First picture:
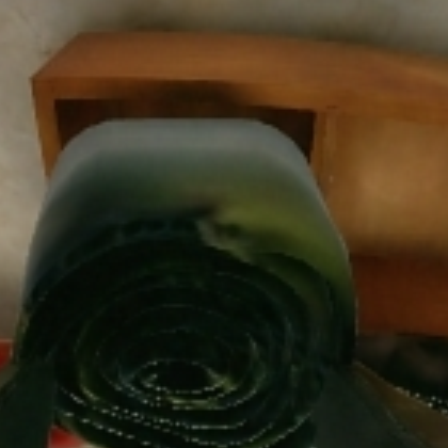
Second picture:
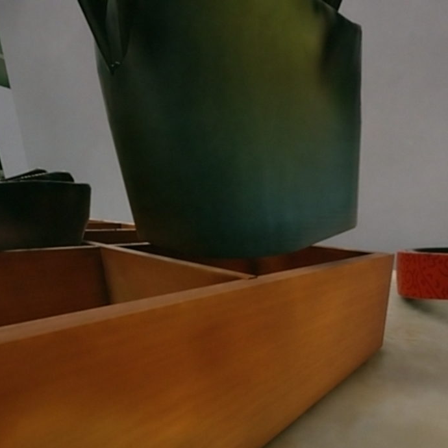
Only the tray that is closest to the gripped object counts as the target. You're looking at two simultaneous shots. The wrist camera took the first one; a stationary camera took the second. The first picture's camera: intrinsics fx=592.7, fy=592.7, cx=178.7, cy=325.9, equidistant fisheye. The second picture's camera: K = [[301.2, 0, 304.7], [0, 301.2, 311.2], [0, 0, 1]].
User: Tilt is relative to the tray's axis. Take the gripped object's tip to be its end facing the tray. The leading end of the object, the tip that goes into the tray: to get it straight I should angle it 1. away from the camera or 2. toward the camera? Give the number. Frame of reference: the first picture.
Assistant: 2
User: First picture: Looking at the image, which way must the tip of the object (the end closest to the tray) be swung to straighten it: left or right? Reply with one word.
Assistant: right
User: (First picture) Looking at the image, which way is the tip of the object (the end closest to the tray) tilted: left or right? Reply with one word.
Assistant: left
